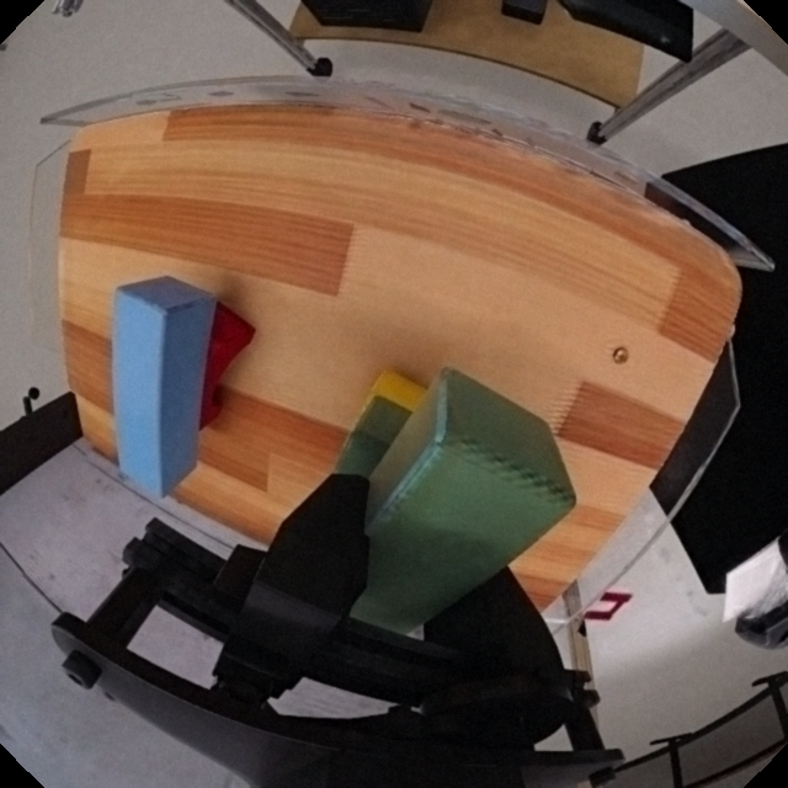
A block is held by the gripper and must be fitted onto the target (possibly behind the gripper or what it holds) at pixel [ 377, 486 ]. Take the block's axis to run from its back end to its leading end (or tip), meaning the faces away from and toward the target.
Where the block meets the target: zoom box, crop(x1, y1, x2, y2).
crop(310, 330, 660, 680)
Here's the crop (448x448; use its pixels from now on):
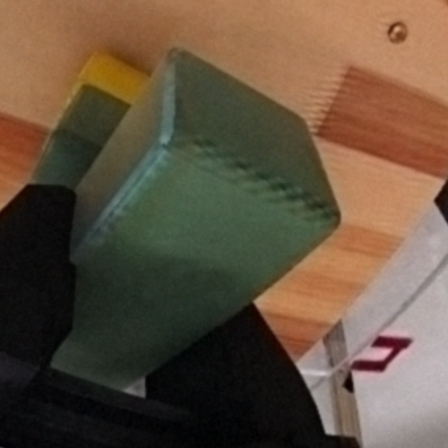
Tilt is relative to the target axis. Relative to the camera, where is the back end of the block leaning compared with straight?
Away from the camera
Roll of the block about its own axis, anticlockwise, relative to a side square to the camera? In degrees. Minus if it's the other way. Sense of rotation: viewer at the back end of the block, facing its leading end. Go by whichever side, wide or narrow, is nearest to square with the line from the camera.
-24
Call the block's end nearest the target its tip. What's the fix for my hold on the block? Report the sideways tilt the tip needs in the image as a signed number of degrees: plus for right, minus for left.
4°
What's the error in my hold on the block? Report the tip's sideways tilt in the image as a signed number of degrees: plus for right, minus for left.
-4°
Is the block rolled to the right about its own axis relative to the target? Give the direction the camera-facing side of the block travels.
yes
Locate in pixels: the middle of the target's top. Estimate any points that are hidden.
(85, 200)
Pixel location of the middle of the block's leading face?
(126, 229)
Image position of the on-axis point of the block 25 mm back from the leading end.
(112, 321)
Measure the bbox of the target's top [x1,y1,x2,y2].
[14, 127, 168, 261]
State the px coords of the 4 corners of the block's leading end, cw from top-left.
(173, 38), (307, 117), (97, 333), (2, 293)
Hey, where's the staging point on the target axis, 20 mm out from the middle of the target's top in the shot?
(63, 257)
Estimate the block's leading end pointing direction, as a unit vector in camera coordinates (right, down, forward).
[0.13, -0.45, 0.88]
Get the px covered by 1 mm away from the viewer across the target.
3.2
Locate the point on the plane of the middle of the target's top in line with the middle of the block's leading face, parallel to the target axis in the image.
(131, 207)
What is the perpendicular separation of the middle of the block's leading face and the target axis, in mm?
11.1 mm
